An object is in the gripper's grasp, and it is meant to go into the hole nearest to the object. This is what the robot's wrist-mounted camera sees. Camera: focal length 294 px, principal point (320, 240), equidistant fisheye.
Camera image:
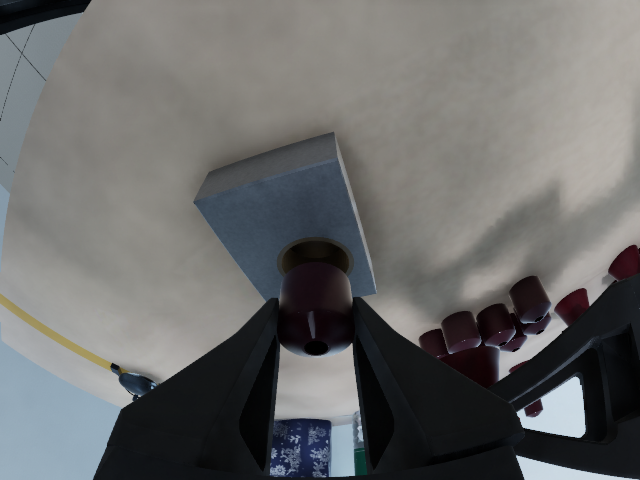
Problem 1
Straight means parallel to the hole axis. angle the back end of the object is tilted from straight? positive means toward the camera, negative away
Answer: +12°

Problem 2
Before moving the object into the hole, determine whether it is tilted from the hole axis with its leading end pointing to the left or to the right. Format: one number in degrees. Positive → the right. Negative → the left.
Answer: 0

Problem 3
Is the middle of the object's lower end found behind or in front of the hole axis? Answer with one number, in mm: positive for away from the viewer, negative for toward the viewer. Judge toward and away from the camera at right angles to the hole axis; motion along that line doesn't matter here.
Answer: -1
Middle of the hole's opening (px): (315, 265)
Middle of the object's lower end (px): (315, 289)
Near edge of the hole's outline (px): (315, 240)
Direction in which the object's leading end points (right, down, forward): [-0.02, -0.53, 0.85]
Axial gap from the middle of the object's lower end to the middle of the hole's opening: 15 mm
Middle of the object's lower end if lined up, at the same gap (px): (315, 290)
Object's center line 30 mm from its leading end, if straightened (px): (315, 352)
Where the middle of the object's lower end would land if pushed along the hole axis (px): (315, 264)
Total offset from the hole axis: 1 mm
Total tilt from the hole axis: 12°
